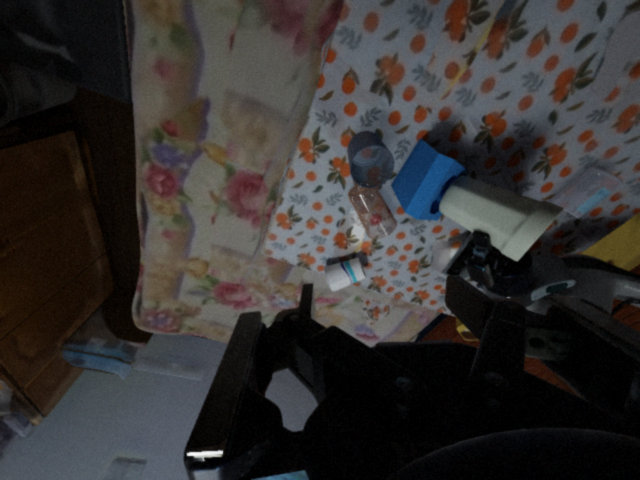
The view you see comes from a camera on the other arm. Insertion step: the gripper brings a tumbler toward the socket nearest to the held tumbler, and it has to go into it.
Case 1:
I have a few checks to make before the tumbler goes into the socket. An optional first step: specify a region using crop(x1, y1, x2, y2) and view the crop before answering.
crop(390, 110, 590, 310)
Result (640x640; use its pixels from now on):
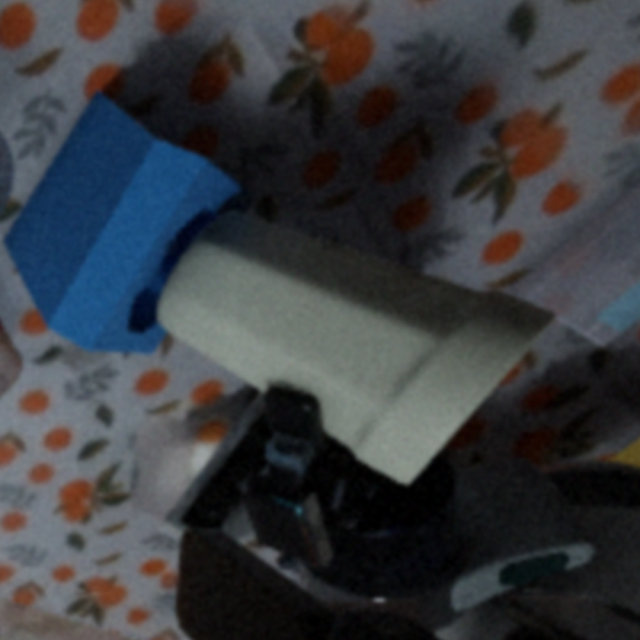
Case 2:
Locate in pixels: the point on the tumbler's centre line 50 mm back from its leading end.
(287, 313)
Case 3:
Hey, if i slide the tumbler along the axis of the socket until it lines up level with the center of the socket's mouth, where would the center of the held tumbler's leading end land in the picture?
(189, 266)
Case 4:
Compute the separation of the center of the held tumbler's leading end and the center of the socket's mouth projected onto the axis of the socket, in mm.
2.6 mm
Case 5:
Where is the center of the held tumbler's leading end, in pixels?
(194, 268)
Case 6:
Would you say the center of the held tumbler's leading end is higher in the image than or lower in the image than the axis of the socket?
Higher
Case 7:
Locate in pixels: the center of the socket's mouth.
(172, 274)
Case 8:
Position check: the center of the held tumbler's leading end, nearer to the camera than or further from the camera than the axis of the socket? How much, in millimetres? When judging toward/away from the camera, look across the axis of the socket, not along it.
Can't tell exactly from this view: probably between 5.0 mm further and 28.0 mm further. A closer look or another angle would help.
